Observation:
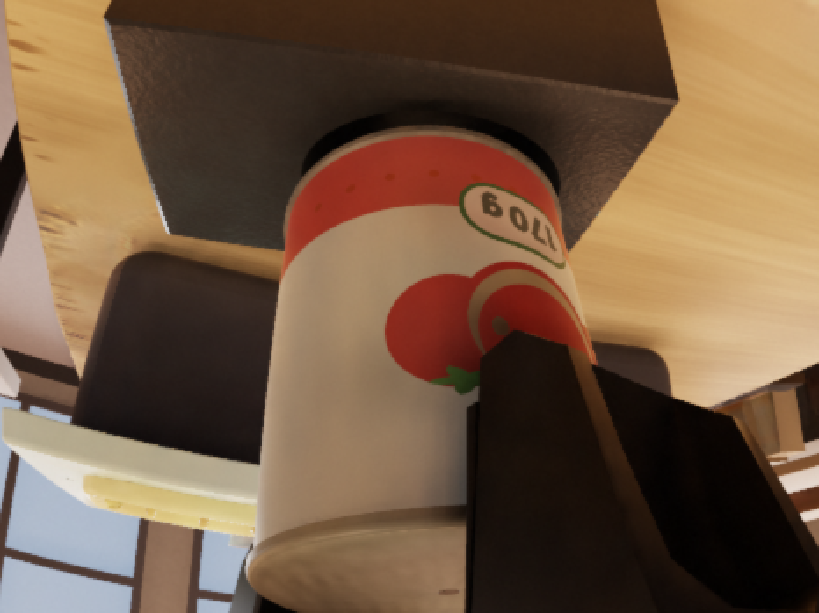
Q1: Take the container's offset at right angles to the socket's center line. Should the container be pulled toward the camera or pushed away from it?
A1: pushed
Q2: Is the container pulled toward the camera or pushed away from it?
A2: pulled
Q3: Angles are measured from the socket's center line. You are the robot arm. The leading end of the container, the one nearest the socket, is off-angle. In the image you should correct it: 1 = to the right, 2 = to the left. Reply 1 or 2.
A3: 1
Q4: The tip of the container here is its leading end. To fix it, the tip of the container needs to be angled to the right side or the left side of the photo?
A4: It needs to be angled to the right side.
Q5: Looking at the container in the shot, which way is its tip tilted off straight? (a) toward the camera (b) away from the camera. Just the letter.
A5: b
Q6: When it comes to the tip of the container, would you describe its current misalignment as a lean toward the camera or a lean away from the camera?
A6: Away
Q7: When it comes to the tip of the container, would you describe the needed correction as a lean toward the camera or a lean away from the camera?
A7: Toward
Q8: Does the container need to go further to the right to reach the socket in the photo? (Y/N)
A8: Y
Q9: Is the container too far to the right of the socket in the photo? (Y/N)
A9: N
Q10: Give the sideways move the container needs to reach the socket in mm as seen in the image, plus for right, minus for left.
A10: +1 mm
